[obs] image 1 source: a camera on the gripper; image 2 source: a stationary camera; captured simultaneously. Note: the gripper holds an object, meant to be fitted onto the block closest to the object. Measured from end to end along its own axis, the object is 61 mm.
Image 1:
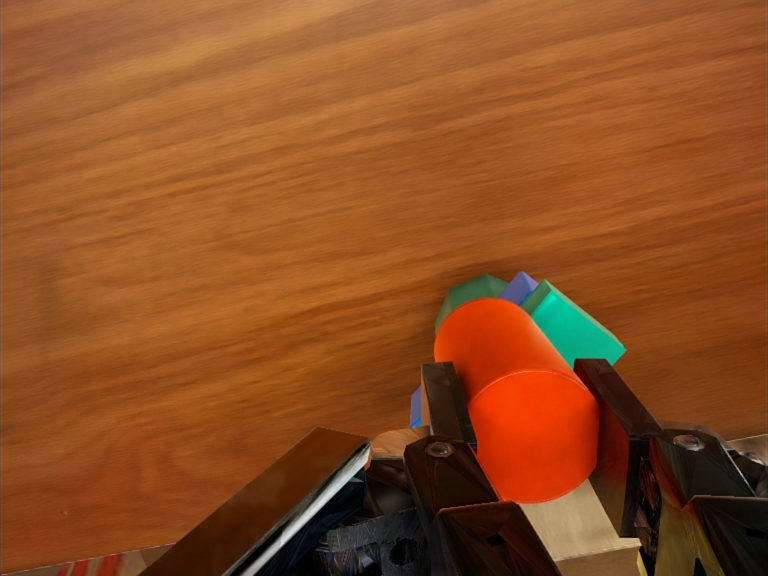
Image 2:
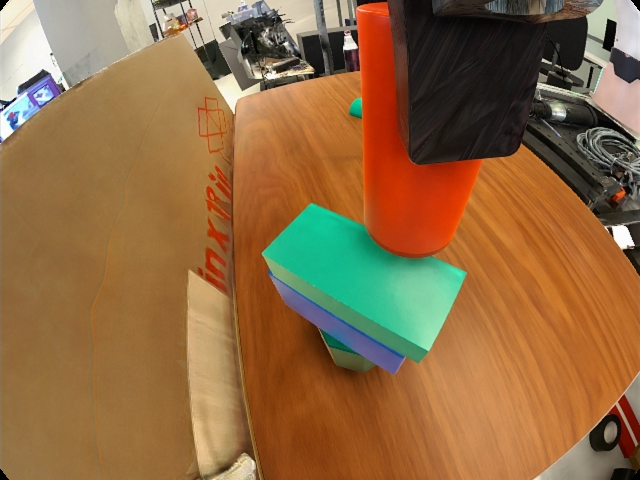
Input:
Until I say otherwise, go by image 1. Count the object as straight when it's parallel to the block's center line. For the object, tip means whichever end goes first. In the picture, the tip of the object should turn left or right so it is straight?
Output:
right

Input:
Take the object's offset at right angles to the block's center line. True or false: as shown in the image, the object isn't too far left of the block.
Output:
False

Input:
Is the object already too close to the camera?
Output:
Yes

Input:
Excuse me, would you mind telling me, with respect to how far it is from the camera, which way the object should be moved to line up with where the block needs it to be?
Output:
Farther from the camera
